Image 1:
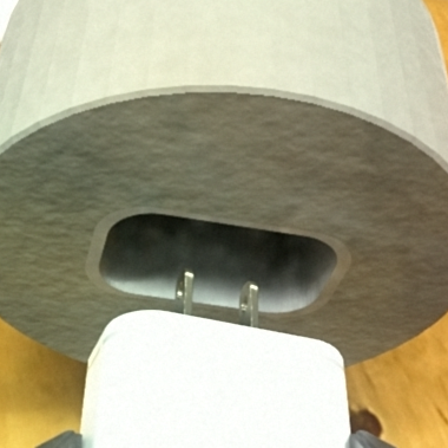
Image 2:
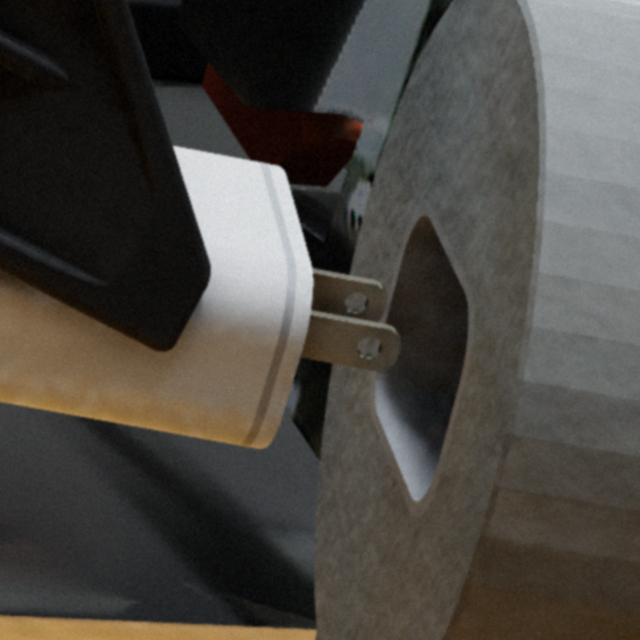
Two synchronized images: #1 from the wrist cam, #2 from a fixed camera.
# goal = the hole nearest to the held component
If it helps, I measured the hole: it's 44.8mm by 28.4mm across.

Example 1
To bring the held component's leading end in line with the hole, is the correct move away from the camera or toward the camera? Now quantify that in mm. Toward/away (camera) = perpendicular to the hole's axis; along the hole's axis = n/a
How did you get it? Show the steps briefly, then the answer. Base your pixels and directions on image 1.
Image 1: leading end at [216, 278], hole at [217, 266]
Image 2: leading end at [391, 328], hole at [420, 355]
Let g be the gap along the axis, d the offset away from image 1's camera, and s the offset to the right in image 1
s ≈ 0.0 mm
In image 1 it looks 2.3 mm out along the axis: 0.85 g + 0.52 d = 2.3
In image 2 it looks -2.9 mm across the axis (down is positive): 0.99 d + 0.12 s = -2.9
Solving: g = 4.5 mm, d = -2.9 mm
Answer: Away, 2.9 mm
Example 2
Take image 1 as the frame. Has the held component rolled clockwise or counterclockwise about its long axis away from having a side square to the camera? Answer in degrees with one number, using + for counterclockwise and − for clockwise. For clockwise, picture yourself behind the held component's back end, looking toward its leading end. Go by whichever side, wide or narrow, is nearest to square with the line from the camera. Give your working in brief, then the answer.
Across its leading end, its midline runs from [180, 271] to [251, 285]
Square to the camera, that would run from [178, 278] to [254, 279]
So it's rolled about 19° clockwise
Answer: -19
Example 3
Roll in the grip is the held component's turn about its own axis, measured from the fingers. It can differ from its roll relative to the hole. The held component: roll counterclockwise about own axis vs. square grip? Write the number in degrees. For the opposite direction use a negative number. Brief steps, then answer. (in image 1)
Across its leading end, its midline runs from [180, 271] to [251, 285]
Square in the fingers, that would run from [178, 278] to [254, 279]
So it's rolled about 19° clockwise
Answer: -19
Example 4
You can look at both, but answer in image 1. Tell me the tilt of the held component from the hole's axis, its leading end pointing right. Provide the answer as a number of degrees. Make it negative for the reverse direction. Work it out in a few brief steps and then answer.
Leading end at [216, 278]
20 mm back along its center line: [215, 383]
If it were straight, that would be at [214, 384]
The difference has a component of 1.3 px right
At about 5.82 px/mm, that's 1.3 / 5.82 = 0.2 mm
Its back end leans asin(0.2 / 20) = 1° that way, so its leading end points left
Answer: -1
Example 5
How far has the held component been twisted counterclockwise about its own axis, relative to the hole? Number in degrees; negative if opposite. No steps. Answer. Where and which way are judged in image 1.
-6
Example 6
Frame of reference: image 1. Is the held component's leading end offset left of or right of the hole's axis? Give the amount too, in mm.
0.0 mm
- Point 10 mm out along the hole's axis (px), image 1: [216, 314]
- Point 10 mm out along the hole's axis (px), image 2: [346, 342]
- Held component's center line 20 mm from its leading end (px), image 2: [243, 300]
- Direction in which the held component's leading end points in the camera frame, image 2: [0.97, 0.18, 0.16]
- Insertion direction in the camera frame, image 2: [0.97, 0.18, 0.15]
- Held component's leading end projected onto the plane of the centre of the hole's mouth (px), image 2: [424, 334]
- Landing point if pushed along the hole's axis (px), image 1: [217, 257]
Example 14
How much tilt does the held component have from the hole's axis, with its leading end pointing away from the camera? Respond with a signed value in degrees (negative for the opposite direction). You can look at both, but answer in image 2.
+1
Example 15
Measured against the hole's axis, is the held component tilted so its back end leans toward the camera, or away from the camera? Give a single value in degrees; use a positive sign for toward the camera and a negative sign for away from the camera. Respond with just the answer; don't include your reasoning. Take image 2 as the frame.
+1
